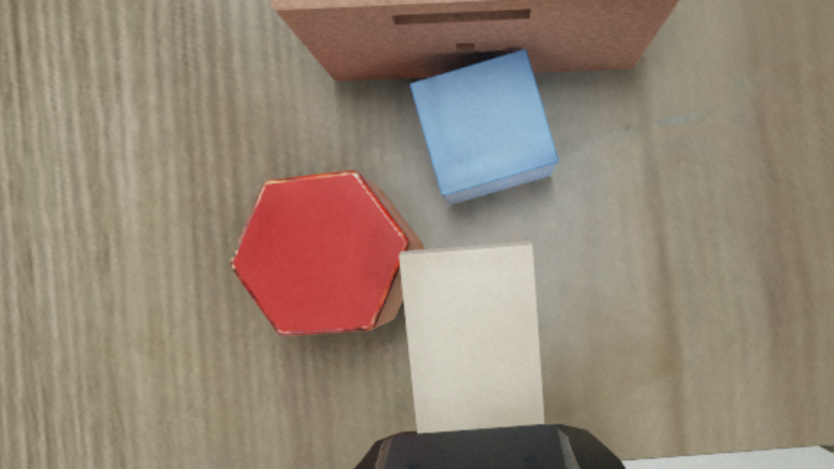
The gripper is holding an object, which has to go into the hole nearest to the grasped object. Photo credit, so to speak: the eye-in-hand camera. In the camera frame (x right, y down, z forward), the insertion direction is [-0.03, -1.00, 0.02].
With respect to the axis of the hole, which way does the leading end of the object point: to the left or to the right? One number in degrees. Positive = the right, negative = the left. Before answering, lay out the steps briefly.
Leading end at [465, 247]
30 mm back along its center line: [476, 375]
If it were straight, that would be at [469, 388]
The difference has a component of 7.9 px to the right
At about 4.56 px/mm, that's 7.9 / 4.56 = 1.7 mm
Its tail end leans asin(1.7 / 30) = 3° that way, so its leading end points to the left
So: -3

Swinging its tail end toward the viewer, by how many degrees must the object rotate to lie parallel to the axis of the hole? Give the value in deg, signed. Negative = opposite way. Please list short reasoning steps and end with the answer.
If it were straight, the object would be seen about 88° from end-on
It's seen about 106° from end-on
Its tail end leans 106 - 88 = 18° away from the viewer, so its leading end points toward the viewer
So: 18

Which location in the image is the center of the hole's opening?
[461, 17]

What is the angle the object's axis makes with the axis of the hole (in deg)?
18
